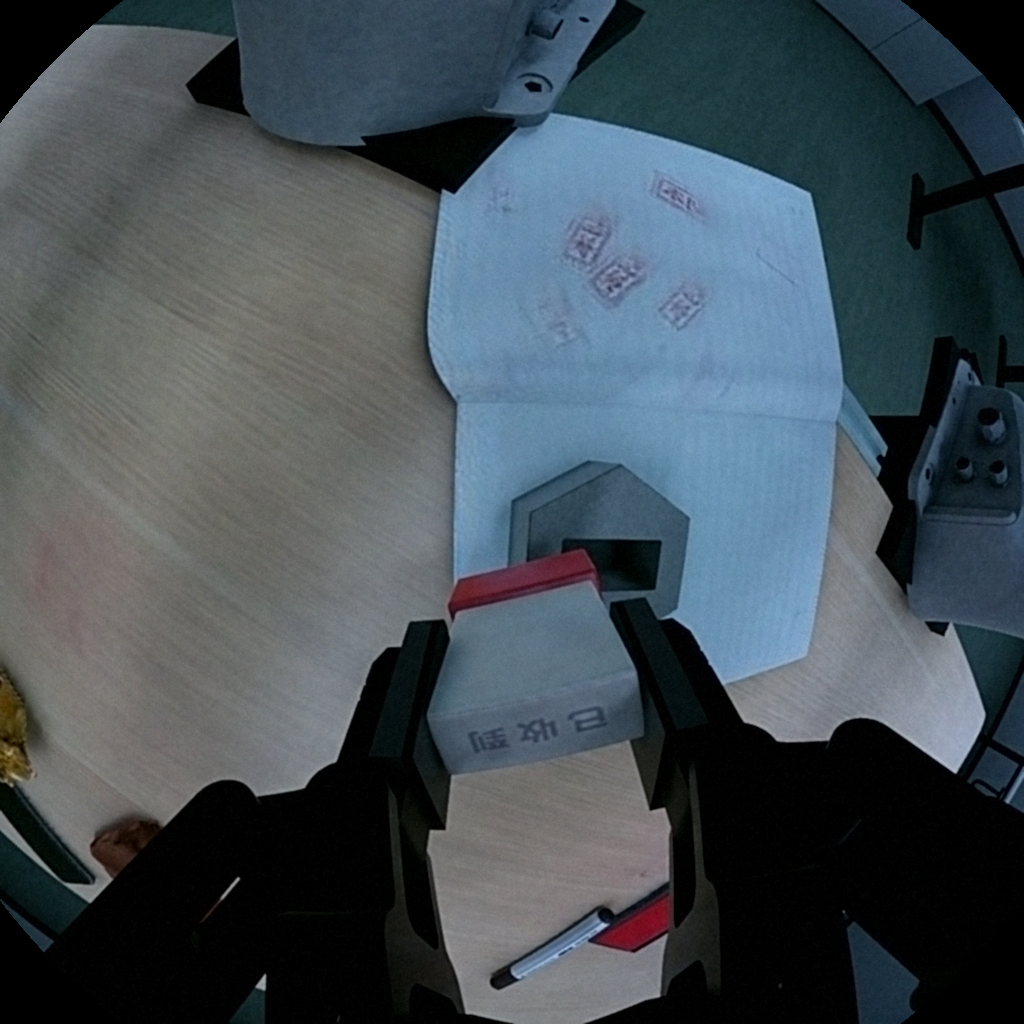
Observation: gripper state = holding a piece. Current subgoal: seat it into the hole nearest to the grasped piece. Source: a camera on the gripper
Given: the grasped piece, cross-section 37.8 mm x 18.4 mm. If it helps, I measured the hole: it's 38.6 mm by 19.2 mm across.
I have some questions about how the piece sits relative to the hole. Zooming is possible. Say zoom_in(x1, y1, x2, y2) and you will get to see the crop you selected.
zoom_in(190, 340, 730, 880)
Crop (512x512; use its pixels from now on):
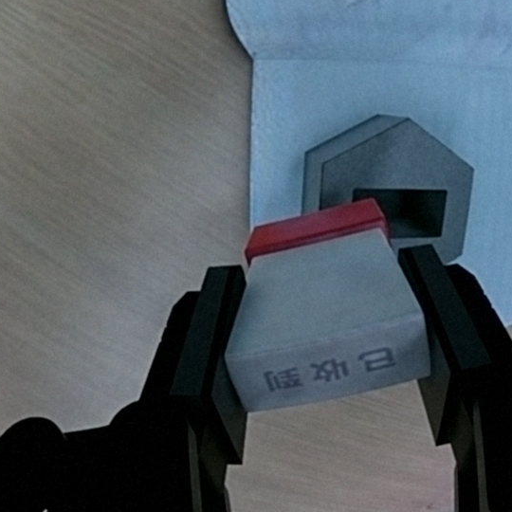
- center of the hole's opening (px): (400,214)
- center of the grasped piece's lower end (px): (319,239)
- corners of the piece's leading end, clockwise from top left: (252,226), (373,196), (385,251), (269,278)
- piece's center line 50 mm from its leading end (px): (326,325)
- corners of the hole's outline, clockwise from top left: (353,188), (447,189), (441,237), (348,239)
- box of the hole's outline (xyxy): [348, 188, 447, 239]
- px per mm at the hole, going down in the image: 2.6
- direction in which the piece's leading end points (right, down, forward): [0.01, -0.17, 0.99]
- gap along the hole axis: 19.7 mm
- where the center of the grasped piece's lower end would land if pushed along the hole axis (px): (307,221)
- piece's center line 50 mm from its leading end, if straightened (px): (373,317)
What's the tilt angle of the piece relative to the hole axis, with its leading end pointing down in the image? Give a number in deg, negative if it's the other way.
-1
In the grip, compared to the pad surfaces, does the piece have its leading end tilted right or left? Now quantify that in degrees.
0°
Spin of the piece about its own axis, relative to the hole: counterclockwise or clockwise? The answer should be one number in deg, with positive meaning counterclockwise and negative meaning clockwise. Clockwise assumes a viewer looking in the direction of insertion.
18
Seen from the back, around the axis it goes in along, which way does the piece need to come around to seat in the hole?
Clockwise
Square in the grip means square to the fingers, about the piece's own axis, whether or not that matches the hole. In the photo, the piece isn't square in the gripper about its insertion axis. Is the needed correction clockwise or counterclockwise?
Clockwise
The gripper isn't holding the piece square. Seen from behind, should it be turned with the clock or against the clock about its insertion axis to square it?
It should be turned with the clock.
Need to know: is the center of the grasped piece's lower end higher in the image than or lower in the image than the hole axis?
lower
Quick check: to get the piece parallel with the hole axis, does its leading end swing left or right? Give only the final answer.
left
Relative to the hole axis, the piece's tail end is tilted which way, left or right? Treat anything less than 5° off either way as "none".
left
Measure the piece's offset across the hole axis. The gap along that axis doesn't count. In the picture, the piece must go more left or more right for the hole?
More right
